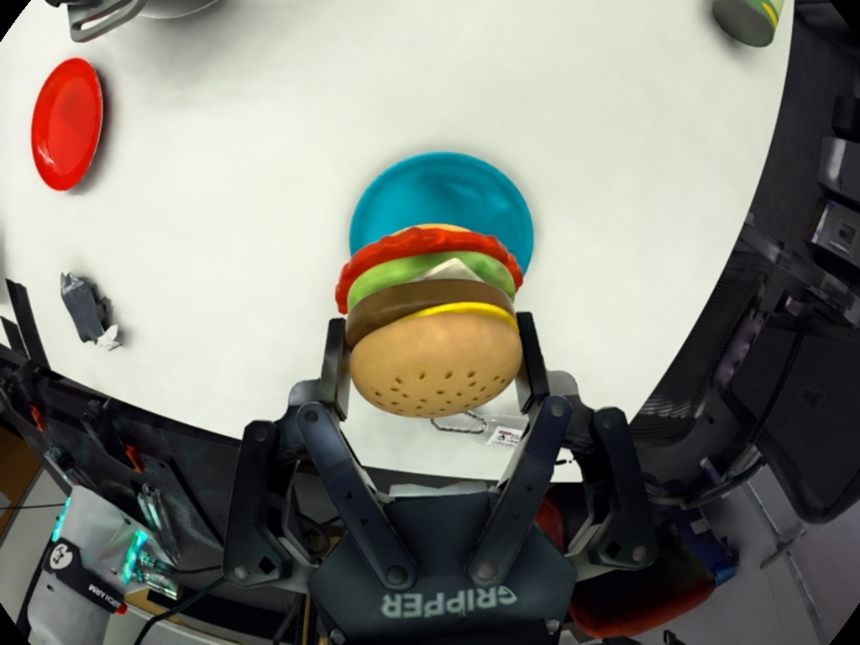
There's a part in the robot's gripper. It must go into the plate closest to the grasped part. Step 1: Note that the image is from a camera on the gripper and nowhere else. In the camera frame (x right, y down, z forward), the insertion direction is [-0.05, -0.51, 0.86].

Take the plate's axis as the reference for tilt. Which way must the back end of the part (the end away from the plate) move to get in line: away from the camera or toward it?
Toward it
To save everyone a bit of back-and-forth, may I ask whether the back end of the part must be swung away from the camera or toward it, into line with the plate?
Toward
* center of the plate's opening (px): [442, 245]
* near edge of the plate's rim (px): [426, 157]
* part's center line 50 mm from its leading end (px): [441, 371]
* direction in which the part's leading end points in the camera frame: [-0.12, -0.87, 0.48]
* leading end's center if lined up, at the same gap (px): [447, 266]
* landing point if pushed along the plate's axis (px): [424, 248]
